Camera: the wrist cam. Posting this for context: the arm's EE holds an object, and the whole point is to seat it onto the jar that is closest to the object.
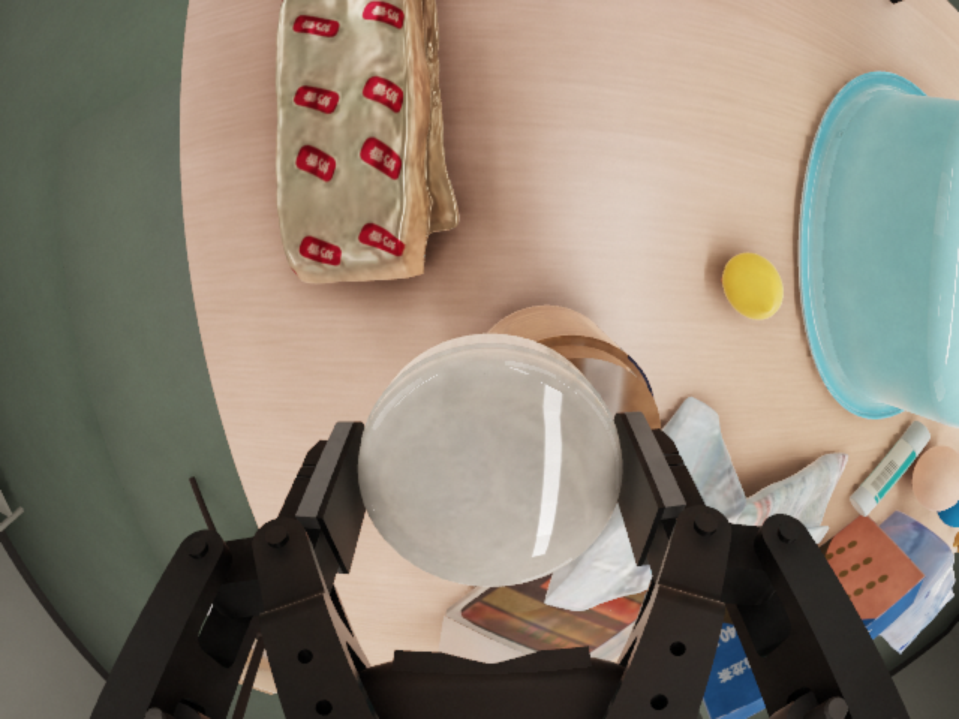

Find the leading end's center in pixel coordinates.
[490, 451]
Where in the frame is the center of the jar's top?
[572, 448]
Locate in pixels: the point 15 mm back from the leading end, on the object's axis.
[490, 475]
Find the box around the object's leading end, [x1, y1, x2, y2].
[373, 333, 606, 544]
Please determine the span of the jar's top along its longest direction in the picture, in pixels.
189
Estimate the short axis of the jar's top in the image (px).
158
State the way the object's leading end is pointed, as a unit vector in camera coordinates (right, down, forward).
[0.02, -0.22, 0.98]
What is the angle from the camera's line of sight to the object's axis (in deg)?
25
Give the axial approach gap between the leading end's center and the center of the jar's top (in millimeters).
9.3
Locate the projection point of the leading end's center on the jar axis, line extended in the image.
[578, 463]
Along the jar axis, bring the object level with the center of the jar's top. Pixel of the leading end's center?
[489, 436]
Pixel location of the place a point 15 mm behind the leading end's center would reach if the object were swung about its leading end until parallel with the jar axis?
[491, 480]
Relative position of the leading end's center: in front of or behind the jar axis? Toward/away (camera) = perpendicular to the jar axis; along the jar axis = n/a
in front
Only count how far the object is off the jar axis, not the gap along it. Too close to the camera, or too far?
Too close.
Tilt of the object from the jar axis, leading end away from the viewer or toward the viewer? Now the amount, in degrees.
6° away
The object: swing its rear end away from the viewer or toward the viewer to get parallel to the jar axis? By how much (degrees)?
6° away
